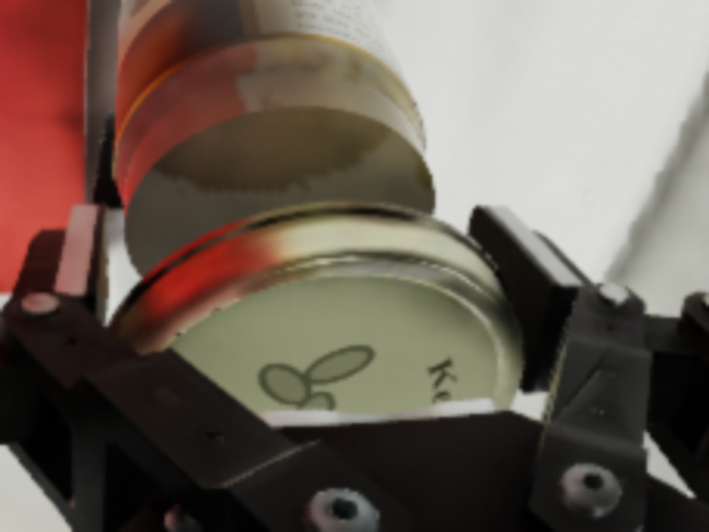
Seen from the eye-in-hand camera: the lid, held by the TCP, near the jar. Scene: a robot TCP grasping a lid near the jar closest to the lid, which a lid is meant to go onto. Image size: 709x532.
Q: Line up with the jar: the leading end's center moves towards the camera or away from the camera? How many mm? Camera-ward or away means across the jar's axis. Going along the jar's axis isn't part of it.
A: Away, 4 mm
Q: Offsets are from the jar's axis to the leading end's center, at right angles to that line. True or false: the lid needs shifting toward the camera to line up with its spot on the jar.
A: False
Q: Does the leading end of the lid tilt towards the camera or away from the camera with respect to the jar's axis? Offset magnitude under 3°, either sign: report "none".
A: Away
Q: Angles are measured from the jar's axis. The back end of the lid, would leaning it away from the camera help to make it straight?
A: Yes
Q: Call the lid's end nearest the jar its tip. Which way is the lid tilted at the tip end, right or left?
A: Left
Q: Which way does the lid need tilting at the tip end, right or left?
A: Right
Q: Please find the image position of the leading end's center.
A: (308, 373)
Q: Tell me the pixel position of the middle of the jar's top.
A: (282, 231)
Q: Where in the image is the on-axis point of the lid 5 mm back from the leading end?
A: (313, 394)
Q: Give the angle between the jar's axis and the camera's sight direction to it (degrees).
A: 48°
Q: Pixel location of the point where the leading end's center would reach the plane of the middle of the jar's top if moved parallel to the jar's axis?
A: (283, 217)
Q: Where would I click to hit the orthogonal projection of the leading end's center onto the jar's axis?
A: (306, 386)
